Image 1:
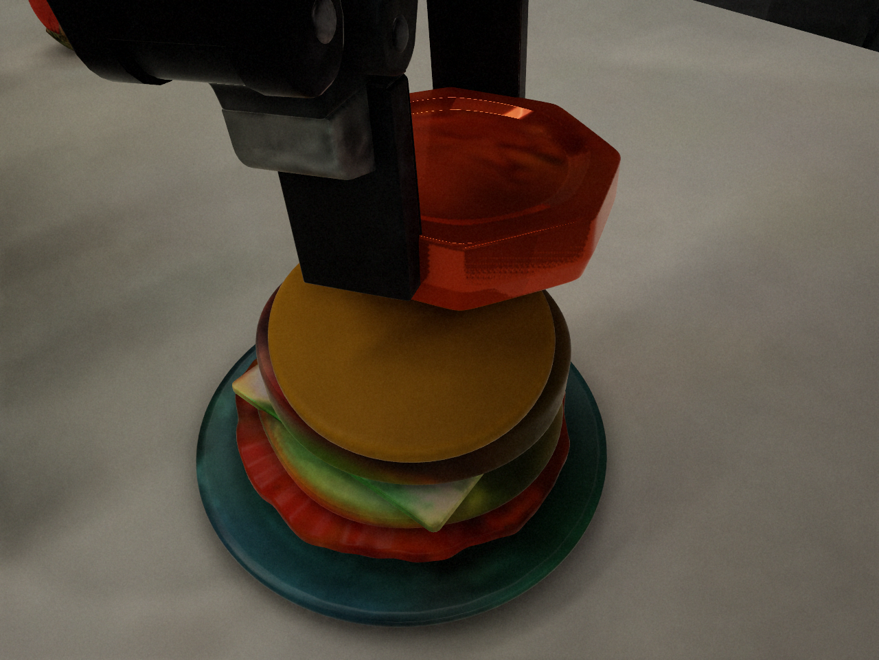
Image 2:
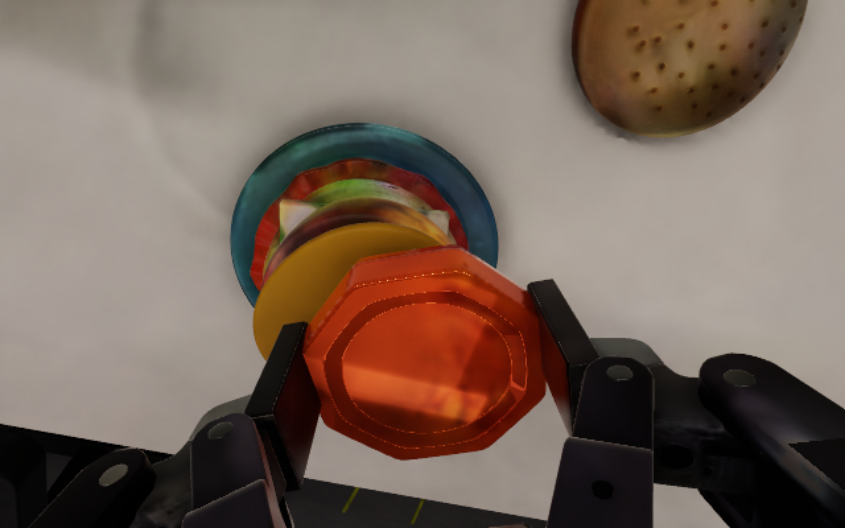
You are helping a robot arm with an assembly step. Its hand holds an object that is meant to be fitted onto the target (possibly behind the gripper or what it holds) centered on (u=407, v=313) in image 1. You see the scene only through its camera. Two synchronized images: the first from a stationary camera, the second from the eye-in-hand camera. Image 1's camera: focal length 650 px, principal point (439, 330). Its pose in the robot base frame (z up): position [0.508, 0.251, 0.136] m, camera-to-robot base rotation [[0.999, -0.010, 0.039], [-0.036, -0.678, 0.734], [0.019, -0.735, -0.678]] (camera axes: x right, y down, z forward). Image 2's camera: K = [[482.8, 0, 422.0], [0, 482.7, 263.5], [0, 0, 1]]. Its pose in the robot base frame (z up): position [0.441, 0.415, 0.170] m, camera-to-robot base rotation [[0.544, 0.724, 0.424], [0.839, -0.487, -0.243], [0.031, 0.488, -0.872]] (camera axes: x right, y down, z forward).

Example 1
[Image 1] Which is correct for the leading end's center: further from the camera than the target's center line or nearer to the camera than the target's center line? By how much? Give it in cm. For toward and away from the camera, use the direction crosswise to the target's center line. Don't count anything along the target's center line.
1.80 cm further

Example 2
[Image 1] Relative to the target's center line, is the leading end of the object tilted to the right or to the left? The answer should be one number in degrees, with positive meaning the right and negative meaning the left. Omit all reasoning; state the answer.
0
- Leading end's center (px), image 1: (455, 214)
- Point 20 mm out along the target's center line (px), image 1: (405, 233)
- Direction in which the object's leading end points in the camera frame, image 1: [-0.01, 0.74, 0.68]
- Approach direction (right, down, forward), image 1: [-0.02, 0.74, 0.68]
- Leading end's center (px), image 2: (425, 341)
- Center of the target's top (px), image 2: (357, 319)
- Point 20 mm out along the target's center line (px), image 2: (351, 362)
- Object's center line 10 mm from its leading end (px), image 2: (426, 364)
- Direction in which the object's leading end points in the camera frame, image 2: [-0.03, -0.48, 0.88]
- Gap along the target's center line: 1.27 cm
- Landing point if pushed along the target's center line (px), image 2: (423, 316)
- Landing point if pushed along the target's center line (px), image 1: (453, 262)
